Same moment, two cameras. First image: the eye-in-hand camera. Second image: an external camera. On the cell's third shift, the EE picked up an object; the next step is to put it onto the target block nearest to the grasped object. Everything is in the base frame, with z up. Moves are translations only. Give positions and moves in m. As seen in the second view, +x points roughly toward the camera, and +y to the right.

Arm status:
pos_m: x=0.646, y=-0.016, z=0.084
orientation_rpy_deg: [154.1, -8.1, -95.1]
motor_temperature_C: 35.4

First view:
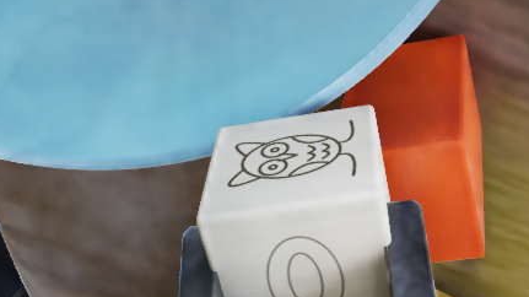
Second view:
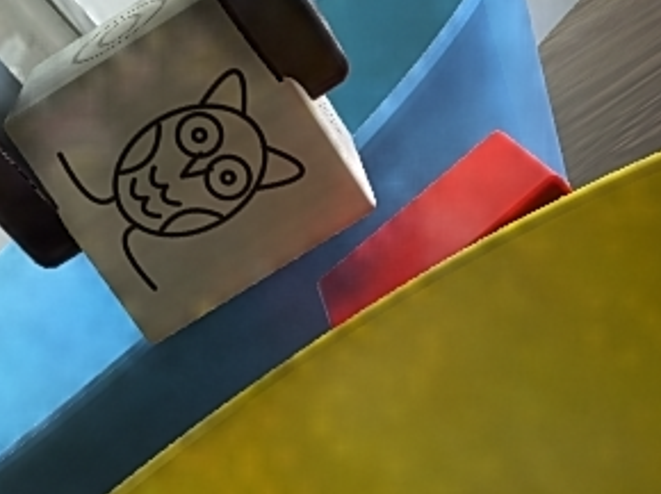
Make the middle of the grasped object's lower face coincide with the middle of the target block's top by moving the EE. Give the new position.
x=0.661, y=-0.001, z=0.076
